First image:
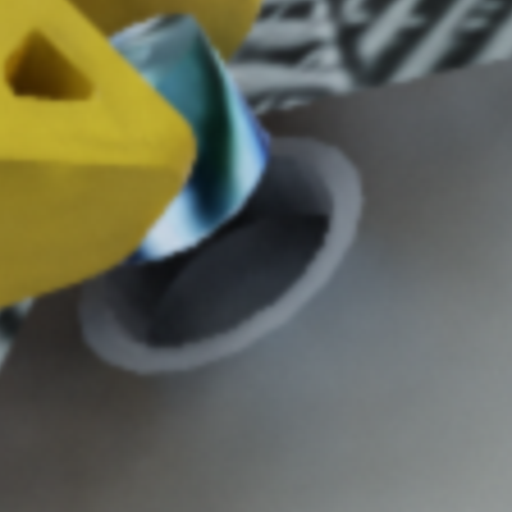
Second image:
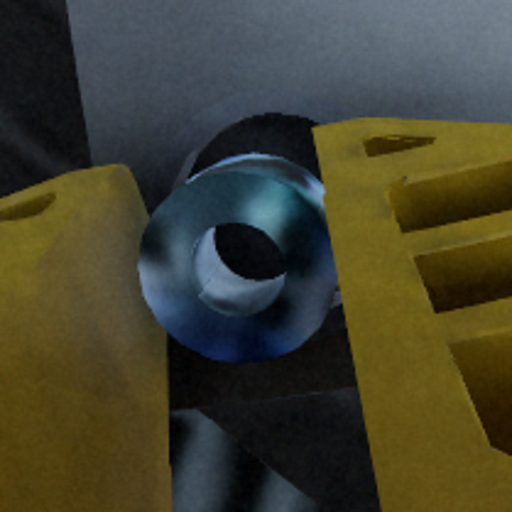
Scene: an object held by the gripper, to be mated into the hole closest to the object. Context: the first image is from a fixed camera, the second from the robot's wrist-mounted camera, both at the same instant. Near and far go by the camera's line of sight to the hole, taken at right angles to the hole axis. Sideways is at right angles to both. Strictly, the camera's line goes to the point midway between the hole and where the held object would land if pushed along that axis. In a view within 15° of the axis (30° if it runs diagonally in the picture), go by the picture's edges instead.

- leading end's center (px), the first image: (183, 196)
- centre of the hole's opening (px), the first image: (213, 243)
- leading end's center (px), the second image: (257, 238)
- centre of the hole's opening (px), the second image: (274, 220)
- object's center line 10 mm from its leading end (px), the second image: (241, 262)
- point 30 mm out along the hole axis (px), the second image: (235, 276)
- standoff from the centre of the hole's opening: 4.7 mm
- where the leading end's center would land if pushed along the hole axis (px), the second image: (262, 231)
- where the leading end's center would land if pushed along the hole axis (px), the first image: (208, 233)
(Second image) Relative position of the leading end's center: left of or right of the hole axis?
left
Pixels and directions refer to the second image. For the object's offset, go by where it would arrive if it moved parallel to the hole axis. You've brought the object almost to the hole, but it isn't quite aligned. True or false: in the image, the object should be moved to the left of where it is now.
False
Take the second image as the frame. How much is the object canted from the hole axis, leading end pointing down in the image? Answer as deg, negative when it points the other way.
-3.5
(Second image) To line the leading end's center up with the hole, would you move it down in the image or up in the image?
up
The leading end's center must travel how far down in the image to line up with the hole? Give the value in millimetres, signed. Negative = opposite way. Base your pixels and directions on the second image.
-1.2
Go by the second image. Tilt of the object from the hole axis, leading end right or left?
right
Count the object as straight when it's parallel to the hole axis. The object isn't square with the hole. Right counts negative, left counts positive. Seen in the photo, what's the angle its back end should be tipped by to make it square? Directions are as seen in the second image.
-1.9°
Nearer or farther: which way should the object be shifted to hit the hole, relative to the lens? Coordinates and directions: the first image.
Nearer
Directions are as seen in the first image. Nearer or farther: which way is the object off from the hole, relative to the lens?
Farther
